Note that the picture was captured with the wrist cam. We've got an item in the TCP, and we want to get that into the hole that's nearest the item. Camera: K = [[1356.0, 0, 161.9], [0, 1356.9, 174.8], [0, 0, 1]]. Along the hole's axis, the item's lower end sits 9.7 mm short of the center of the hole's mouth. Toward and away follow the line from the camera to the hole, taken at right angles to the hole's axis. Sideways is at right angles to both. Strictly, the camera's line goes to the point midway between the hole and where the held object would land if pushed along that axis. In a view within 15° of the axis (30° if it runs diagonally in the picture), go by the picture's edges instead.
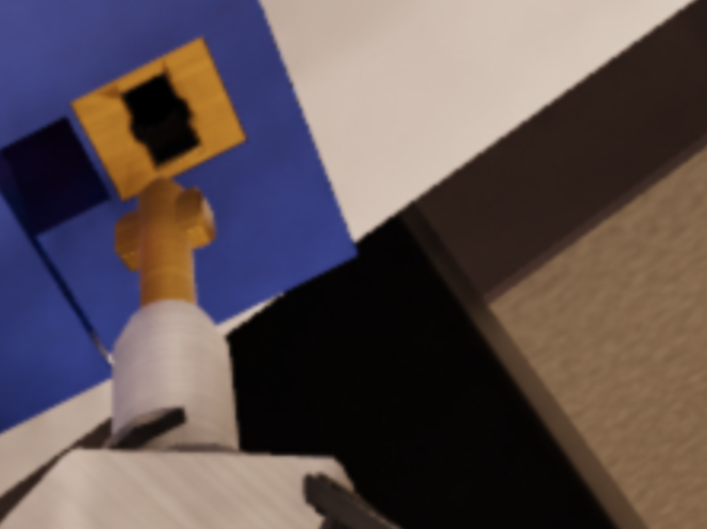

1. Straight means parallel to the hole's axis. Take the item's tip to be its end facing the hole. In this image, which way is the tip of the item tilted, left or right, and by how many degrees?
Right, 14 degrees

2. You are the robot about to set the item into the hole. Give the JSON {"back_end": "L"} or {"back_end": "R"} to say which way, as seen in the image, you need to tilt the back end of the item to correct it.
{"back_end": "R"}

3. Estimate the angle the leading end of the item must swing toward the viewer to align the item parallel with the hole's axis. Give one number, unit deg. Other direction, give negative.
6

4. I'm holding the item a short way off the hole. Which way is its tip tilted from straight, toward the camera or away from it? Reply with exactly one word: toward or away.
away

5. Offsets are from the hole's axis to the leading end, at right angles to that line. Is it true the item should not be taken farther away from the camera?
Yes

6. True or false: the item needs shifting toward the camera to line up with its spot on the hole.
True
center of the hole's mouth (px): [161, 122]
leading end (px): [162, 185]
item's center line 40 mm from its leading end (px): [174, 438]
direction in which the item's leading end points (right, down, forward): [-0.03, -0.60, 0.80]
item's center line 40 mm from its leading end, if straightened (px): [281, 428]
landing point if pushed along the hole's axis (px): [139, 139]
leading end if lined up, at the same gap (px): [185, 167]
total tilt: 15 degrees
